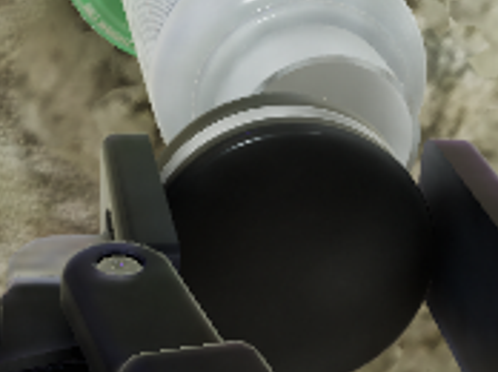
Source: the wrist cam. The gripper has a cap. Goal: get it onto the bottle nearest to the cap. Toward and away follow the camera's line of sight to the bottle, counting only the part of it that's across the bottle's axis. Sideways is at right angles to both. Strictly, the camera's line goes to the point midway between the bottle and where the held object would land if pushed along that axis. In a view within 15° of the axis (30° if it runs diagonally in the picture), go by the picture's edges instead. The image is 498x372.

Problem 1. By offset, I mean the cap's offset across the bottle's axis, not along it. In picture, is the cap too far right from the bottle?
No
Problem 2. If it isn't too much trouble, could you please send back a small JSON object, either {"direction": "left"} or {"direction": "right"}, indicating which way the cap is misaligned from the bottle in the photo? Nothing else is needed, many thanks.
{"direction": "left"}
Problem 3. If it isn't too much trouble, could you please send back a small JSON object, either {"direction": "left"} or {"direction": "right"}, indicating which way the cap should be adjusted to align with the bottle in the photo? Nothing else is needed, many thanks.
{"direction": "right"}
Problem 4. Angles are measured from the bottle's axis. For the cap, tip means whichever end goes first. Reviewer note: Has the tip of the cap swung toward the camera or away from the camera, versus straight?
The tip has swung 5° away from the camera.
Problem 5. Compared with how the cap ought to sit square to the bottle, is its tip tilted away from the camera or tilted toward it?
Away from the camera
